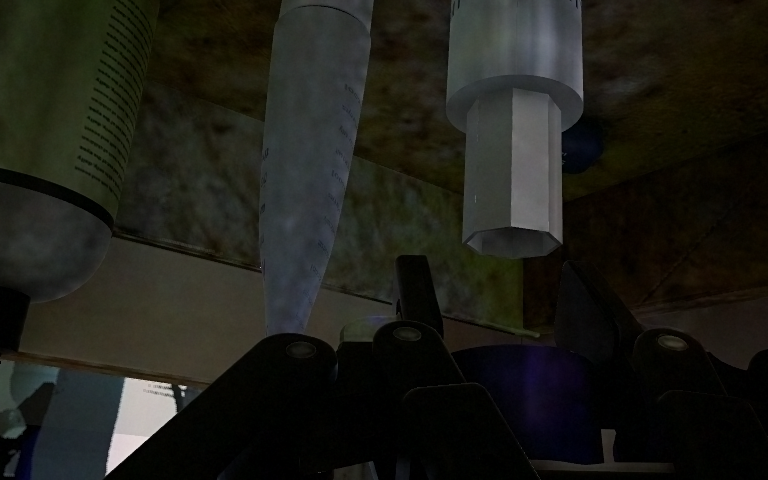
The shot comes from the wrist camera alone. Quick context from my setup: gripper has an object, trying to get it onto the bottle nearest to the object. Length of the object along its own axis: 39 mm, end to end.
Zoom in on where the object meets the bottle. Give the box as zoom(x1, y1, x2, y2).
zoom(370, 150, 700, 480)
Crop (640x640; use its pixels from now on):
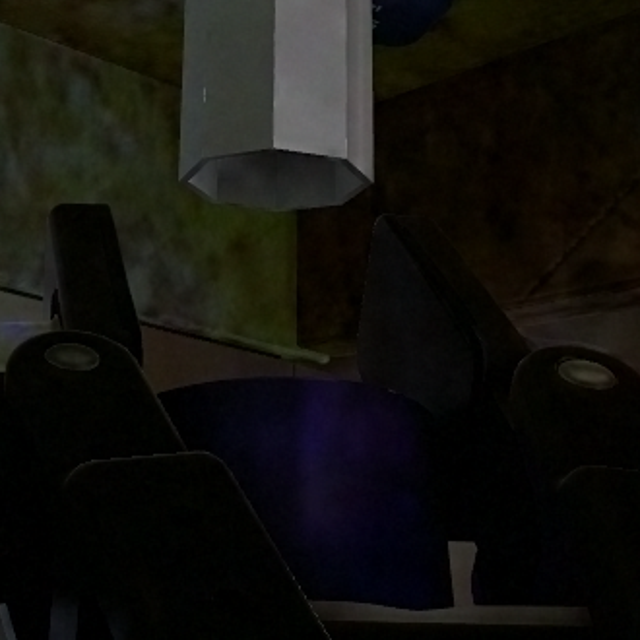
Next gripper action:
Tilt the object's tail end 4.3° to the left and 8.2° further from the camera, pivoting on its leading end. Move the object 0.6 mm to the right and 12.2 mm further from the camera. Then slide it straight on.
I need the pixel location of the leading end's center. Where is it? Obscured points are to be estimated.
(266,430)
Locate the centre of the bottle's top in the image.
(275,182)
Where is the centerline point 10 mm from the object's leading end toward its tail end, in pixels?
(272,522)
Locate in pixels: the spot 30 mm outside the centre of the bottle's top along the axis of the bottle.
(271,422)
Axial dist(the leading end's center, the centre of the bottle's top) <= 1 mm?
No
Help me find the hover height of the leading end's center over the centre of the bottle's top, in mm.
32.9
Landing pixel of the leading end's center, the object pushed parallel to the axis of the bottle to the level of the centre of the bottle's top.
(271,147)
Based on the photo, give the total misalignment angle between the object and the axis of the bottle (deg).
9.3
